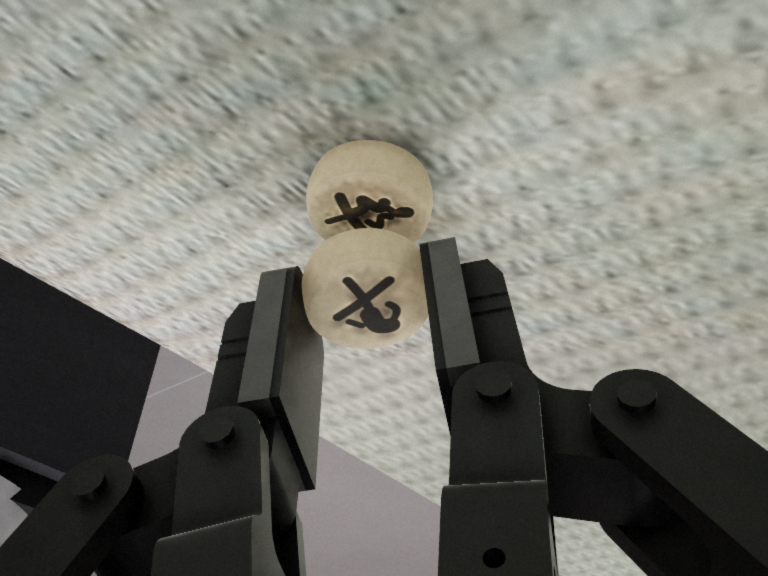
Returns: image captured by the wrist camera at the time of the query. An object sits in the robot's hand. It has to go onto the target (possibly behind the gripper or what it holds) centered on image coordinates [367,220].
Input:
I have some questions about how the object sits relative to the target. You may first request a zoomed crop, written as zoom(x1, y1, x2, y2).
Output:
zoom(280, 110, 490, 320)
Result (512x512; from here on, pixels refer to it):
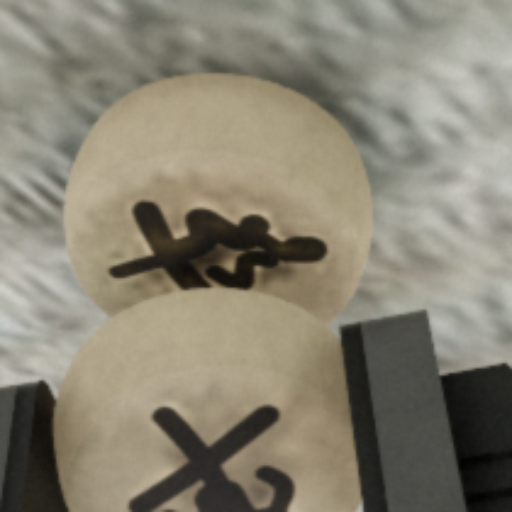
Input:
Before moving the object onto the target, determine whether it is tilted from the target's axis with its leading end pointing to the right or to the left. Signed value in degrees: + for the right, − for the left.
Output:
-7
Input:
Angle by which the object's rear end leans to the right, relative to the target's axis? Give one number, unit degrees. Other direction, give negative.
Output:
7
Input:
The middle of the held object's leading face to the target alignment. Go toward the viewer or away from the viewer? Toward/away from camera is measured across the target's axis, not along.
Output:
Toward
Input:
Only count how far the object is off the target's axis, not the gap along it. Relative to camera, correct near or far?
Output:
Near
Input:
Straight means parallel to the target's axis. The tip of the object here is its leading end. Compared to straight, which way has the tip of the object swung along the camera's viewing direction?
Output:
Away from the camera
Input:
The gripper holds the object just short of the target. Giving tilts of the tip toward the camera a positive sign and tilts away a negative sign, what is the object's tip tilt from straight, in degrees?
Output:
-8°
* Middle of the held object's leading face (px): (209, 391)
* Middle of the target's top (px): (213, 268)
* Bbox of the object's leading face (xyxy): [60, 279, 358, 492]
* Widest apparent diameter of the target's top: 291 px
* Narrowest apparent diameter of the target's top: 196 px
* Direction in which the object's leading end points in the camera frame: [-0.06, -0.71, 0.70]
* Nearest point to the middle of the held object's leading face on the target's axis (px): (204, 344)
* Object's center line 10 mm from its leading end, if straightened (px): (198, 493)
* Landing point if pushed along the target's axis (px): (218, 315)
